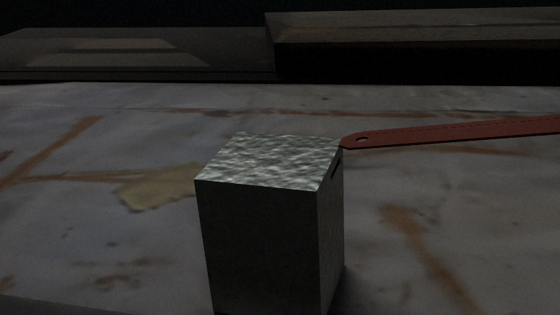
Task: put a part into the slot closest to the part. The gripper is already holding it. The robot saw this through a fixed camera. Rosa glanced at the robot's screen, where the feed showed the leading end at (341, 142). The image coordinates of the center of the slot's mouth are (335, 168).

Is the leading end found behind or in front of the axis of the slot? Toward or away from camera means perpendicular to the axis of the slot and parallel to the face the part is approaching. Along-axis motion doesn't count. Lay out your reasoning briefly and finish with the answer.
Leading end at (341, 142), slot at (335, 168)
Gap along the axis ≈ 0.5 mm
Pushed straight in, it lands at (339, 142)
Its miss has a component of 1.7 px away from the viewer
Scale that way ≈ 0.62 px/mm
Offset = 1.7 / 0.62 = 2.7 mm
Answer: Behind
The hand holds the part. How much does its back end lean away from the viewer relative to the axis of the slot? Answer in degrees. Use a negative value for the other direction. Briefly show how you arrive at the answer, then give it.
If it were straight, the part would be seen about 79° from end-on
It's seen about 74° from end-on
Its back end leans 79 - 74 = 5° toward the viewer, so its leading end points away from the viewer
Answer: -5
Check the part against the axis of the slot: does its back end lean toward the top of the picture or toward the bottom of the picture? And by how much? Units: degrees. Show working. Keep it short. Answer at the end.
Leading end at (341, 142)
50 mm back along its center line: (506, 128)
If it were straight, that would be at (505, 154)
The difference has a component of 24.8 px toward the top of the picture
At about 3.39 px/mm, that's 24.8 / 3.39 = 7.3 mm
Its back end leans asin(7.3 / 50) = 8° that way, so its leading end points toward the bottom of the picture
Answer: Up, 8°
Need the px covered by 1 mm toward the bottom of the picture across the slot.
3.1
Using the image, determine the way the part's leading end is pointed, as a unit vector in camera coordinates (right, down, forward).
[-0.92, 0.07, 0.39]
